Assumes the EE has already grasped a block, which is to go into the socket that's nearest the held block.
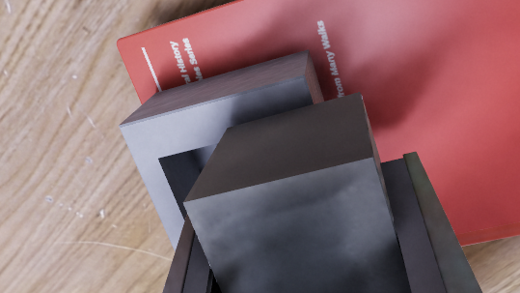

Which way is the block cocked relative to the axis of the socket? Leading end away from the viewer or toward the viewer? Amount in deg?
0.8° away

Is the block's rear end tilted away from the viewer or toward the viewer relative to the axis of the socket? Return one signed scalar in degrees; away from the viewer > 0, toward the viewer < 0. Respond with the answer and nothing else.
-0.8

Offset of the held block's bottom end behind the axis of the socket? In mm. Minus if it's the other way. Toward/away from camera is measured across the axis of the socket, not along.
-24

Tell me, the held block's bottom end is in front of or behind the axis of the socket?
in front

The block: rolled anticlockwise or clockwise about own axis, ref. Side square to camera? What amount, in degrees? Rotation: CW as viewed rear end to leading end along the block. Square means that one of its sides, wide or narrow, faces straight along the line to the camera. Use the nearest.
21.6° anticlockwise
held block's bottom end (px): x=312, y=171
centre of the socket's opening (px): x=245, y=202
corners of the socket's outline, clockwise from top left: x=157, y=158, x=291, y=124, x=330, y=245, x=205, y=269
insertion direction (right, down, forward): [0.11, -0.31, 0.94]
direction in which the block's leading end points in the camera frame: [0.12, -0.30, 0.95]
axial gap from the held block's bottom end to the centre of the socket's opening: 5 mm
